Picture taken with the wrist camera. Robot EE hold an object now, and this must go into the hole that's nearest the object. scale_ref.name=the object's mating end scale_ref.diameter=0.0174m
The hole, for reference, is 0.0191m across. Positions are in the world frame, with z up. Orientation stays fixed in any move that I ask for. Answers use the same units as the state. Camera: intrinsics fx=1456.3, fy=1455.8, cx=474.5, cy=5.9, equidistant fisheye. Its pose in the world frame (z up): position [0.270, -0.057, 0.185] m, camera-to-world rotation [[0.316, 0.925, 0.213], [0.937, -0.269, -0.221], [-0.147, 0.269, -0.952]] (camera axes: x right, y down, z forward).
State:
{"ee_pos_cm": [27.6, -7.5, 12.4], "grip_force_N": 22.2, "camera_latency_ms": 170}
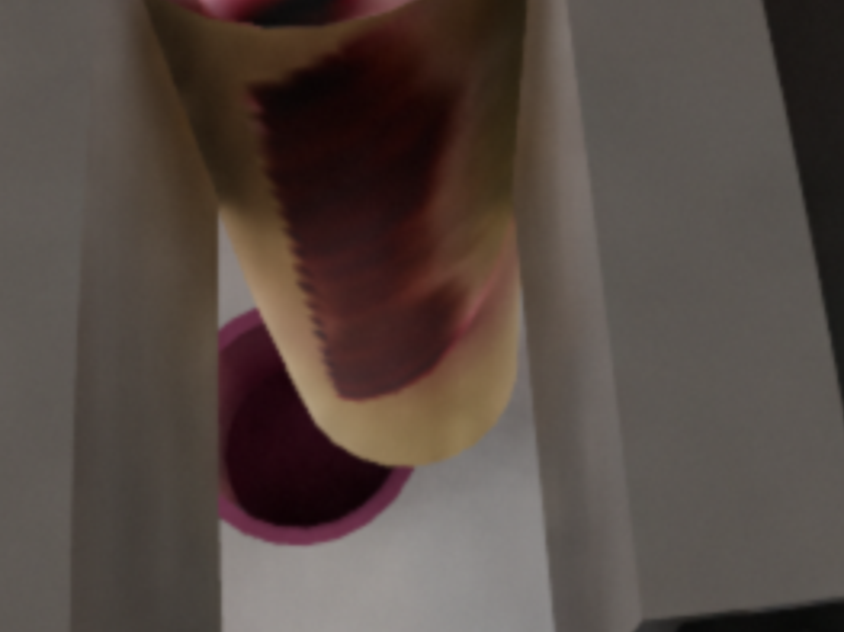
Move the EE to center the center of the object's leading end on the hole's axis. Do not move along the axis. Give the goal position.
[27.4, -8.5, 12.7]
